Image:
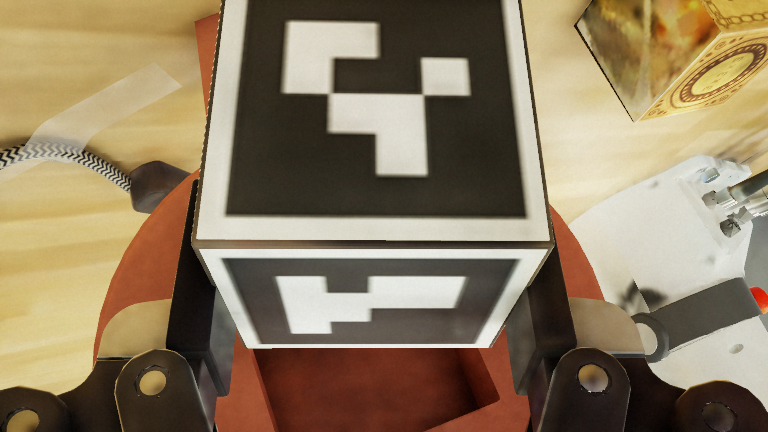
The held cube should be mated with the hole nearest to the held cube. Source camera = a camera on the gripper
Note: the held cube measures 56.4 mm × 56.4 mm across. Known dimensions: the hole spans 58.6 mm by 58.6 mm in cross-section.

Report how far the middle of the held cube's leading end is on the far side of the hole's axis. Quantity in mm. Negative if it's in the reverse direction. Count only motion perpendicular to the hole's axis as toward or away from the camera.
17.4
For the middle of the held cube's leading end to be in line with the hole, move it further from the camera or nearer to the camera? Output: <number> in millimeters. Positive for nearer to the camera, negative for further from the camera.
17.4
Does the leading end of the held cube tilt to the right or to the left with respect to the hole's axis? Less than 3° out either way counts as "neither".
neither
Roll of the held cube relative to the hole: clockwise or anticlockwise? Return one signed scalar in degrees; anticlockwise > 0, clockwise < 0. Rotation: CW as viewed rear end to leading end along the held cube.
-21
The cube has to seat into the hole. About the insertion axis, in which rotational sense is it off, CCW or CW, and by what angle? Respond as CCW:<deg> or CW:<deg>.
CW:21
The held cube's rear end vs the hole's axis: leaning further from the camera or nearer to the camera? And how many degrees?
Further, 2°
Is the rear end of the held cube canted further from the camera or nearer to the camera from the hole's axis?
Further
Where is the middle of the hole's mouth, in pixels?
(360, 337)
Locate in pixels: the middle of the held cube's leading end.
(368, 236)
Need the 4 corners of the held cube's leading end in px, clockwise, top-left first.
(260, 138), (474, 140), (492, 349), (243, 349)
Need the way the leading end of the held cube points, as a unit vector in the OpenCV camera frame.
[-0.04, 0.45, 0.89]
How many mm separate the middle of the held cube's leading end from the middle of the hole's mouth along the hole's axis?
Unclear when looking along the axis: about 14 to 34 mm. A side view would settle it.
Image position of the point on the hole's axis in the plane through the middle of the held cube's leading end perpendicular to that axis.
(363, 304)
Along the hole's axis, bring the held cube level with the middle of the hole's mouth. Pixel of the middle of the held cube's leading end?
(364, 277)
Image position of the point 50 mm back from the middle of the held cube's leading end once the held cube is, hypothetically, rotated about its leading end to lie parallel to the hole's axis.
(378, 128)
